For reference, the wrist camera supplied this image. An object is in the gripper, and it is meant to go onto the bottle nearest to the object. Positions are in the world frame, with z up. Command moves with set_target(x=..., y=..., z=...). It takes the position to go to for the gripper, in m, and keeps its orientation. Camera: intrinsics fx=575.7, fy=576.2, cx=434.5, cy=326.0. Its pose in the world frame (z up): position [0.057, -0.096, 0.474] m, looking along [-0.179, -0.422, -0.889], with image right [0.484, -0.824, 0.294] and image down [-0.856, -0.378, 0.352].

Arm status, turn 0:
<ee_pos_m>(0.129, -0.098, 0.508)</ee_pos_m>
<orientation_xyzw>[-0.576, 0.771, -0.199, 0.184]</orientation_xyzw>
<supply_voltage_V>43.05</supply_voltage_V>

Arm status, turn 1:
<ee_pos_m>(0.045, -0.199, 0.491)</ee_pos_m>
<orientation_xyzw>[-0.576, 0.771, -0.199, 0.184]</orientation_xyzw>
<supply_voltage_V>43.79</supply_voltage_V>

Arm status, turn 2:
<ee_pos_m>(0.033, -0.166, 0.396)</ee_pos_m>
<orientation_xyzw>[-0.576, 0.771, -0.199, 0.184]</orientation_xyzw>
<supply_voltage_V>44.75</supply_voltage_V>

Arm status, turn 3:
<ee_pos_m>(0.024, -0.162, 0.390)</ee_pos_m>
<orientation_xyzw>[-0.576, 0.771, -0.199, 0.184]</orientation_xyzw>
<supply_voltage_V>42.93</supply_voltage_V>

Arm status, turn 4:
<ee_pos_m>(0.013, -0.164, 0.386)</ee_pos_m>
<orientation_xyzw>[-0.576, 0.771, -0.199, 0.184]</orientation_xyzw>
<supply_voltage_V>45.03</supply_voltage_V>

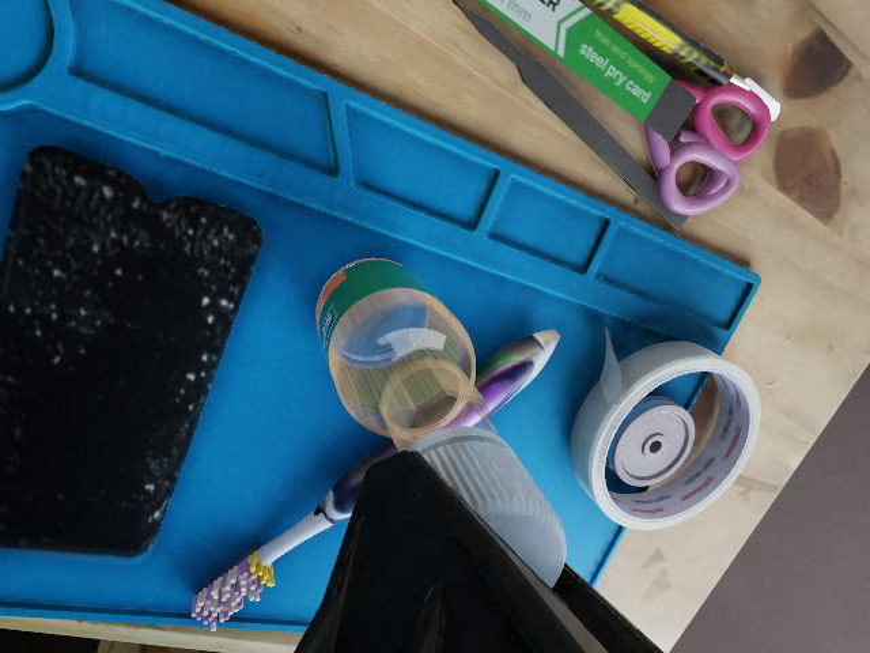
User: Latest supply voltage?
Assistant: 45.03 V

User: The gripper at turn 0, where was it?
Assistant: (0.129, -0.098, 0.508)

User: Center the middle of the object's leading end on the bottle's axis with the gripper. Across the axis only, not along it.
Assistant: set_target(x=0.015, y=-0.172, z=0.386)
